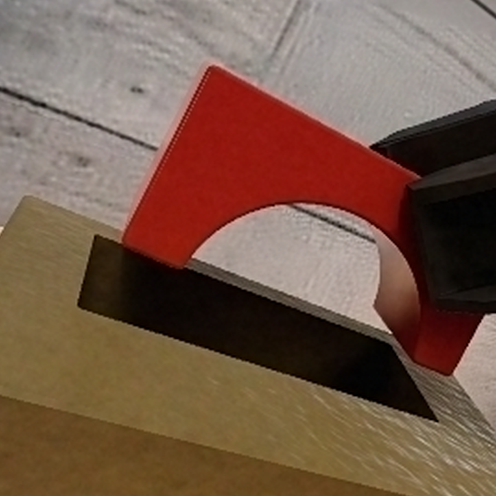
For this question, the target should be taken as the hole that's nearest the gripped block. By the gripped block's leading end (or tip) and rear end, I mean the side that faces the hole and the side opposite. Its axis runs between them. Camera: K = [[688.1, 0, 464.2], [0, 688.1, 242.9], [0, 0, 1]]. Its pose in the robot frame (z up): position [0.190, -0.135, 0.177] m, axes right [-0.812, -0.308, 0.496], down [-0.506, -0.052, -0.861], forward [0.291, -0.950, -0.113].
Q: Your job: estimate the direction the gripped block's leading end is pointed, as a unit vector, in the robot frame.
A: [-0.04, 0.05, -1.00]

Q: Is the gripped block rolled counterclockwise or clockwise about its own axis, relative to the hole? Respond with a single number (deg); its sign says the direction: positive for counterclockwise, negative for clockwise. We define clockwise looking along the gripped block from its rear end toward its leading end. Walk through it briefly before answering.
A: Across its leading end, its midline runs from (124, 223) to (426, 349)
Matched to the hole, that would run from (123, 226) to (424, 346)
So it's rolled about 3° clockwise
So: -3

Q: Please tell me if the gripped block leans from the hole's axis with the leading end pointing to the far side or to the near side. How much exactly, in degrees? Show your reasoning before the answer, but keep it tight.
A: If it were straight, the gripped block would be seen about 73° from end-on
It's seen about 77° from end-on
Its rear end leans 77 - 73 = 4° to the far side, so its leading end points to the near side
So: 4° to the near side

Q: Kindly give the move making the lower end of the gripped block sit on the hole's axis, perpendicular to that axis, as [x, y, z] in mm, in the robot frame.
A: [0.3, -0.1, 0.0]

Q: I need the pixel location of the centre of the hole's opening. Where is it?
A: (270, 330)

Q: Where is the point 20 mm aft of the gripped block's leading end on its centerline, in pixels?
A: (343, 197)

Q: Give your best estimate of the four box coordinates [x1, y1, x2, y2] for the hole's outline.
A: [76, 233, 440, 423]

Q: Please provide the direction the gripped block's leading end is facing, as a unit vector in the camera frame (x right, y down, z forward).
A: [-0.48, 0.87, 0.05]

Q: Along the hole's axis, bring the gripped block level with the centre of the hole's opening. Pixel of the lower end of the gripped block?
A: (271, 330)
